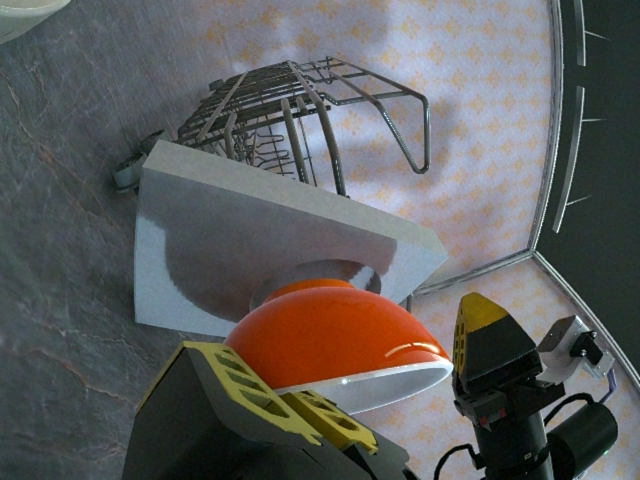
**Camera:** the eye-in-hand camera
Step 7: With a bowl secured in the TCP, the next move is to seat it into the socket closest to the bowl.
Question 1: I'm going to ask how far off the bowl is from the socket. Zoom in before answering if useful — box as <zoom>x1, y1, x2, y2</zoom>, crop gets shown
<zoom>190, 80, 550, 440</zoom>
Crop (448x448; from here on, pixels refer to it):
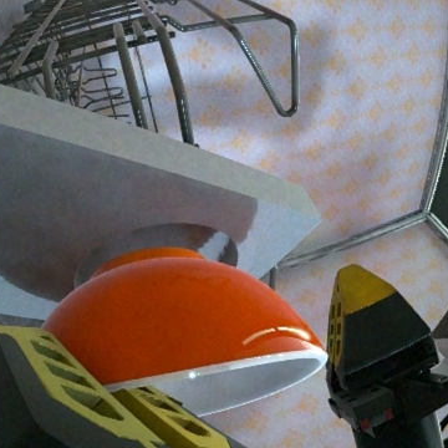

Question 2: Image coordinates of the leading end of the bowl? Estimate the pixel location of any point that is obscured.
(149, 280)

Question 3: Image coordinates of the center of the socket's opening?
(158, 278)

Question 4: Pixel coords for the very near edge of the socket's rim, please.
(148, 226)

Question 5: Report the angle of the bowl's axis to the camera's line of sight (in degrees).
62°

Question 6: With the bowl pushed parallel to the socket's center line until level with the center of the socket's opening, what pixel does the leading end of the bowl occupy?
(145, 256)

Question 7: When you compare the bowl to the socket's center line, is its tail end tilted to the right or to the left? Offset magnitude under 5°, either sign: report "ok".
ok

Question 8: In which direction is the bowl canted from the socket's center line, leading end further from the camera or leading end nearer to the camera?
nearer

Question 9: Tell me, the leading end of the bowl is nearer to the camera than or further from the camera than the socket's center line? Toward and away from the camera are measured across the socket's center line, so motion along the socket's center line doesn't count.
nearer

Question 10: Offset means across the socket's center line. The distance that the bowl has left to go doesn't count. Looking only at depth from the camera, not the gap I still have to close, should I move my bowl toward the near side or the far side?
Toward the far side.

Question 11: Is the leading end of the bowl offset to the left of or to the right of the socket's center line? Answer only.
left
